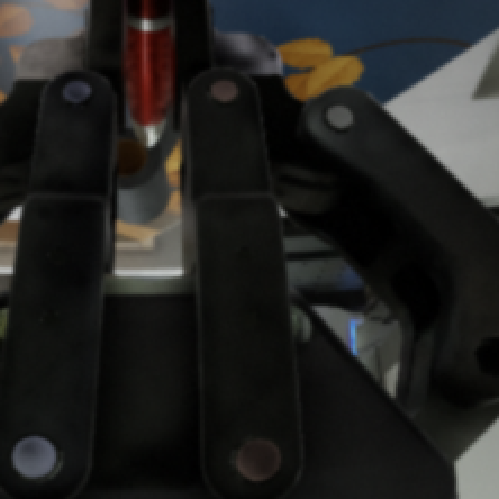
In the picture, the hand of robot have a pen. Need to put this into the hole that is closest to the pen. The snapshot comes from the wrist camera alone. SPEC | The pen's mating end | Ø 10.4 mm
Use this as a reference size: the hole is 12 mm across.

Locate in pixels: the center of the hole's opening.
(125, 157)
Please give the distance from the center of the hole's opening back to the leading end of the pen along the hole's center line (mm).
11.1
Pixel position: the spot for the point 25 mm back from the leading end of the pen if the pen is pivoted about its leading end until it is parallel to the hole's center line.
(134, 91)
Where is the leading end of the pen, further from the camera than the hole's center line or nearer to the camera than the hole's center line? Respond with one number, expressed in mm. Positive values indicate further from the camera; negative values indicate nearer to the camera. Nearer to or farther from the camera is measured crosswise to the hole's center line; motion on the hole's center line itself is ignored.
-4.0
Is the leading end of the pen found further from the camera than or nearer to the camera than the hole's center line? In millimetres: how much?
4.0 mm nearer
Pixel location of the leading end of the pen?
(148, 142)
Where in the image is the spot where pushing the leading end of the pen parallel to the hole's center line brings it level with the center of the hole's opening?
(153, 161)
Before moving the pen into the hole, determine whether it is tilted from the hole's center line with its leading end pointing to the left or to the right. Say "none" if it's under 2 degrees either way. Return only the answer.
Left
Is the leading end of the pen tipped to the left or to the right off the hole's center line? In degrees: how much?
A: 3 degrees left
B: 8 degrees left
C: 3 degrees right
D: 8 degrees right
B
